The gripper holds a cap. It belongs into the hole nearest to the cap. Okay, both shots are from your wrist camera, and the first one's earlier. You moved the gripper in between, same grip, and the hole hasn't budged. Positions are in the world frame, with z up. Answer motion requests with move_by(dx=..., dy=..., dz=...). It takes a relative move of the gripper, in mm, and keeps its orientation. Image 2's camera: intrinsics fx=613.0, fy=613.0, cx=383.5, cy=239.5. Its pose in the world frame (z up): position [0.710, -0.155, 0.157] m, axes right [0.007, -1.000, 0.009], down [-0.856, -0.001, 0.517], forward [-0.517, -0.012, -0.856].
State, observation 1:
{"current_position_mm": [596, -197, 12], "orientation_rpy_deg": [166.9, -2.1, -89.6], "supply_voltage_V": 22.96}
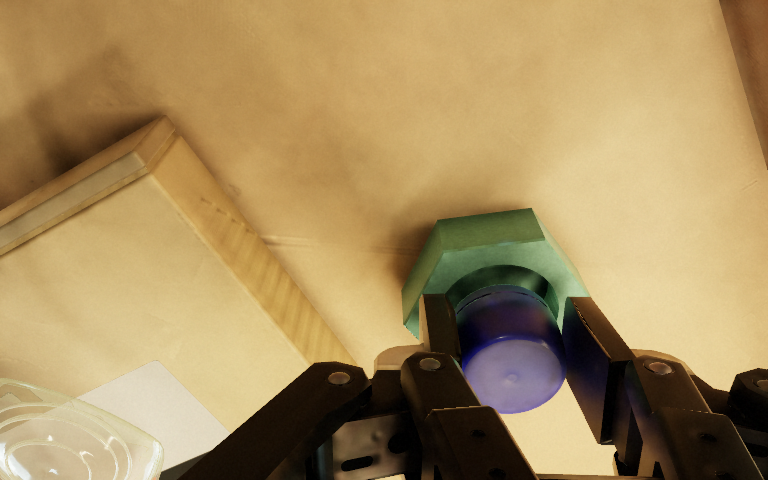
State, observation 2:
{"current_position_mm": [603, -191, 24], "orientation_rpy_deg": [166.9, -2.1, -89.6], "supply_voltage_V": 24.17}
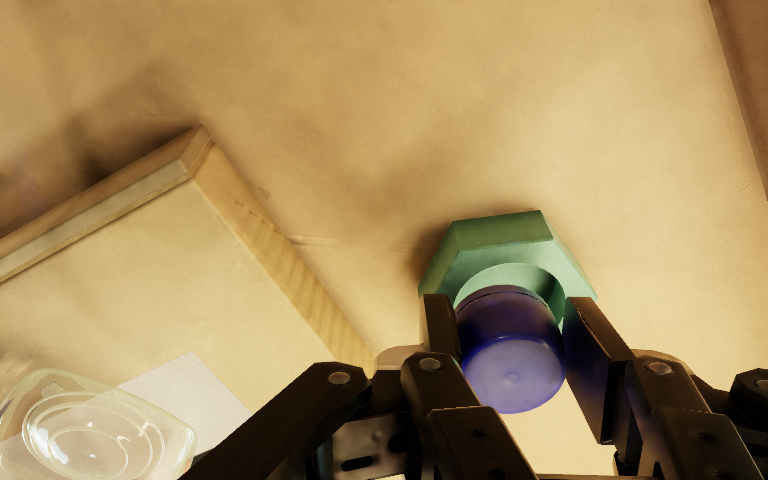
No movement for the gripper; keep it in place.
move_by(dx=0, dy=0, dz=0)
